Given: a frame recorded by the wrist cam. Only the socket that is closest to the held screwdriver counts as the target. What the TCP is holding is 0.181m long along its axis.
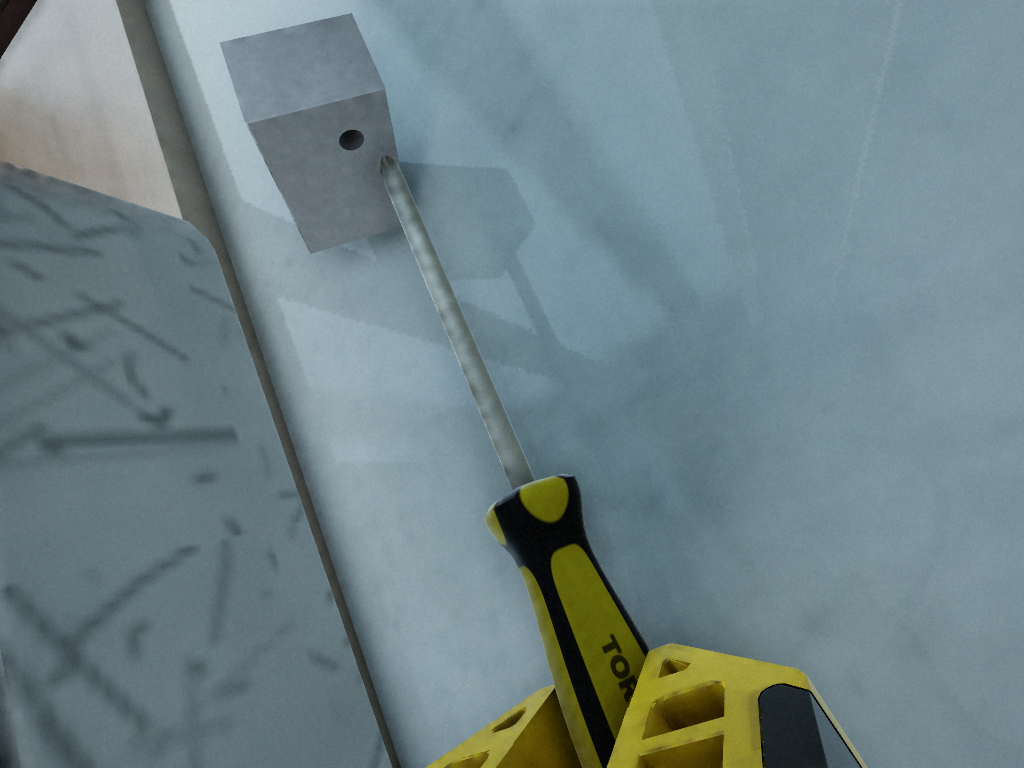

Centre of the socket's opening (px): [351, 140]
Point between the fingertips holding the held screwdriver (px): [625, 688]
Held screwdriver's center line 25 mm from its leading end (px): [416, 234]
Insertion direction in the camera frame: [-0.38, -0.87, 0.32]
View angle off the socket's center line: 43.6°
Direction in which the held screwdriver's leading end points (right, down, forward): [-0.39, -0.87, 0.31]
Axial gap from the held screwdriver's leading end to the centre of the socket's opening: 5.4 mm
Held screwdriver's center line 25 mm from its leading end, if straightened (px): [416, 233]
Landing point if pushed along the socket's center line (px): [377, 142]

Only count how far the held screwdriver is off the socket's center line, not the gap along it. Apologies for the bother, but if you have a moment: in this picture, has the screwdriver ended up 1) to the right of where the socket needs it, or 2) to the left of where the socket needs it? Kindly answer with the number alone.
1

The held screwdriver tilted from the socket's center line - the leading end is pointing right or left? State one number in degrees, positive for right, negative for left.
0.0

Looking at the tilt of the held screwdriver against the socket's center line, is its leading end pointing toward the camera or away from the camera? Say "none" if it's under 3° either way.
none

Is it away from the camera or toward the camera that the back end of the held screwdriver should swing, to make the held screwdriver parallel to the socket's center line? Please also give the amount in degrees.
0.7° toward

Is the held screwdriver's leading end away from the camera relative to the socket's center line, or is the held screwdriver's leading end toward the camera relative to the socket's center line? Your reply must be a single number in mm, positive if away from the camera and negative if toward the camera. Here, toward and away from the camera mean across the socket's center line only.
3.4

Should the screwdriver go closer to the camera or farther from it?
Closer
